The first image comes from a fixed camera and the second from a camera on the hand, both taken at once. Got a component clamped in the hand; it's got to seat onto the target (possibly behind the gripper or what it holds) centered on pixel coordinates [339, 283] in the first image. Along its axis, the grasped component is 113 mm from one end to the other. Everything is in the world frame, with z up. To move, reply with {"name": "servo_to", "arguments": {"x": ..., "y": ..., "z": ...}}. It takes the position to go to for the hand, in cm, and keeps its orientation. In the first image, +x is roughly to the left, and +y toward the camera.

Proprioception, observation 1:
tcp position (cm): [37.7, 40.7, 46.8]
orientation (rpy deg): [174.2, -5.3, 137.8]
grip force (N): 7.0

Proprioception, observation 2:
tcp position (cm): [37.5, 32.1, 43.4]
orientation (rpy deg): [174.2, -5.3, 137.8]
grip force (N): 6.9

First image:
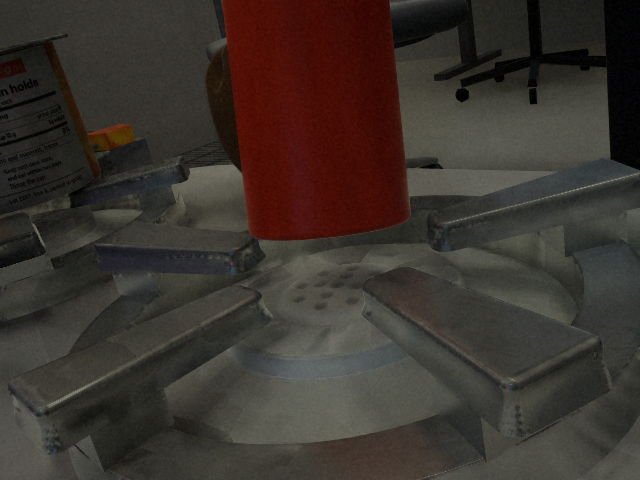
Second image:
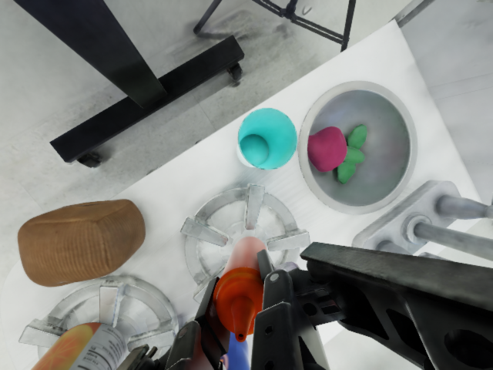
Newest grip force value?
6.9 N

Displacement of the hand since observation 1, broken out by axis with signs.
[-0.2, -8.6, -3.4]

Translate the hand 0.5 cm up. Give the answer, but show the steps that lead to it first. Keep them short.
Now at [37.5, 32.1, 43.4]
Move by [0.0, 0.0, 0.5]
x: 37.5 + 0.0 = 37.5
y: 32.1 + 0.0 = 32.1
z: 43.4 + 0.5 = 43.9
Answer: {"name": "servo_to", "arguments": {"x": 37.5, "y": 32.1, "z": 43.9}}
